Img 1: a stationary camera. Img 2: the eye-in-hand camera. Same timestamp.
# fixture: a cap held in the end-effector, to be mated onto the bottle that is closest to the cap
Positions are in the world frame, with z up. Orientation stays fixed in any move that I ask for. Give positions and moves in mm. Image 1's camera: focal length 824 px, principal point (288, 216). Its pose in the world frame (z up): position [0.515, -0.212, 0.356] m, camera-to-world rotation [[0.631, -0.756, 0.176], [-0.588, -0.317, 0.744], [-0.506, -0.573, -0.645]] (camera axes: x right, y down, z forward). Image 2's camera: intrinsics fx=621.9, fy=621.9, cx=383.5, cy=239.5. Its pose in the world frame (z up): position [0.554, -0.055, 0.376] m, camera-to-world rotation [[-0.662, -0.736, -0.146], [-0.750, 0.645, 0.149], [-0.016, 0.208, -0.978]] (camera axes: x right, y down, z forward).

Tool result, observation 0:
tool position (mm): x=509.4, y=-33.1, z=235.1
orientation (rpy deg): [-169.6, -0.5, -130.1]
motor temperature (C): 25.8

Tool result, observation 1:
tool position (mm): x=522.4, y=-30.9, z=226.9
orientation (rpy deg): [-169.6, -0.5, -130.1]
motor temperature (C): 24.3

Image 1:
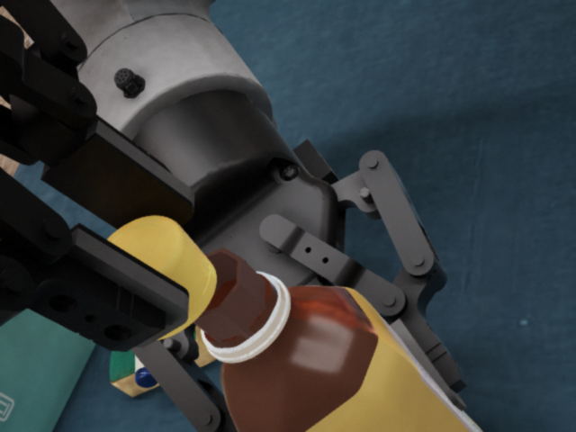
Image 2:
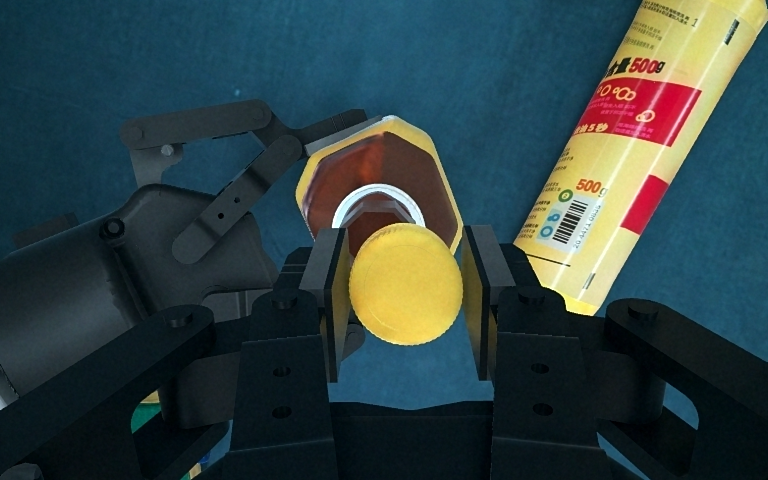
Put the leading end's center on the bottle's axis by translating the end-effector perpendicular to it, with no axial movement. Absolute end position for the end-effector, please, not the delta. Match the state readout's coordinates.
x=532.5, y=-28.9, z=226.9
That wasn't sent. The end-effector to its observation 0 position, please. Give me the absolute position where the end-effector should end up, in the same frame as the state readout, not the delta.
x=509.4, y=-33.1, z=235.1
